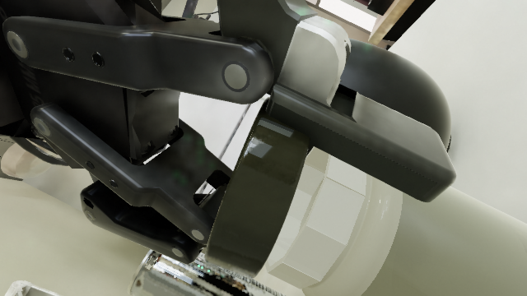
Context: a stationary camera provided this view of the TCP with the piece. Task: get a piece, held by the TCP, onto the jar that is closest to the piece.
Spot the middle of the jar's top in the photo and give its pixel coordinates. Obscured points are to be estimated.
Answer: x=295, y=198
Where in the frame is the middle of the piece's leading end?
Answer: x=279, y=189
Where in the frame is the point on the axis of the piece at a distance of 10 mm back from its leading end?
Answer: x=244, y=176
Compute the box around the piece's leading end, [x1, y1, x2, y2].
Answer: [249, 112, 313, 279]
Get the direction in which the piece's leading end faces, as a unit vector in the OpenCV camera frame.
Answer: [0.94, 0.35, 0.01]
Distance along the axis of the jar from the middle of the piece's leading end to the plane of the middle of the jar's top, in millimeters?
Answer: 5 mm
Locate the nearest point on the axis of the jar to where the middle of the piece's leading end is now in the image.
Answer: x=278, y=190
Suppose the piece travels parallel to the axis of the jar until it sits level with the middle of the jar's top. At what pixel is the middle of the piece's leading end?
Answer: x=296, y=198
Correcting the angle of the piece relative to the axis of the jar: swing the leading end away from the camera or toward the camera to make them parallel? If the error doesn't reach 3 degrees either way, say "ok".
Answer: ok
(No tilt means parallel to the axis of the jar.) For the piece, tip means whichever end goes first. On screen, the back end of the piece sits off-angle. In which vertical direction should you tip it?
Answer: Up
